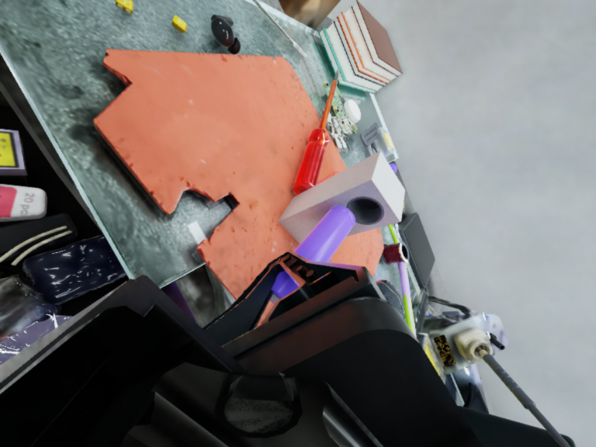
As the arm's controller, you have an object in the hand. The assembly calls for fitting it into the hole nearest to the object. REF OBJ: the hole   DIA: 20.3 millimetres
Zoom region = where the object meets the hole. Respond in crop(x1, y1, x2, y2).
crop(300, 150, 420, 270)
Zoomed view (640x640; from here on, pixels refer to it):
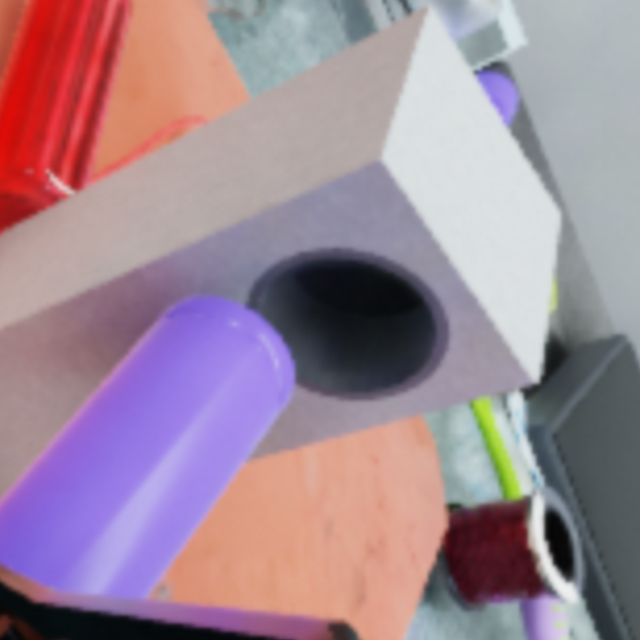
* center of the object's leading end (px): (228, 353)
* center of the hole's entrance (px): (343, 328)
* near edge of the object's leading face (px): (243, 300)
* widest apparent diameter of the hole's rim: 182 px
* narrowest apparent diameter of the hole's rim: 131 px
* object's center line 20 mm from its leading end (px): (144, 458)
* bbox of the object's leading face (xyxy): [162, 291, 298, 412]
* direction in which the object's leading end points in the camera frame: [0.58, -0.60, 0.55]
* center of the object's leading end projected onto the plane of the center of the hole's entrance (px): (237, 330)
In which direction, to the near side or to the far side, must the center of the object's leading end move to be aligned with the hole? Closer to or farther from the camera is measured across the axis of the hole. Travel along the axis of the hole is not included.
near side
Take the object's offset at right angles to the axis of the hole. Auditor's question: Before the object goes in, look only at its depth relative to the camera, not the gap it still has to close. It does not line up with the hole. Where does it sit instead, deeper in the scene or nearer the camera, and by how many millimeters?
Deeper in the scene, 5.4 mm
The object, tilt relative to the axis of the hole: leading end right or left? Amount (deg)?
right, 12 deg
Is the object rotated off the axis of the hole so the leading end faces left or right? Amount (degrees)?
right, 12 deg
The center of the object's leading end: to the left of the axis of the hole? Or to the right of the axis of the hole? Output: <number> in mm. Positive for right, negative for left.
-11.6
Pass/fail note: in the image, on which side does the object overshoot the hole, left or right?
Left
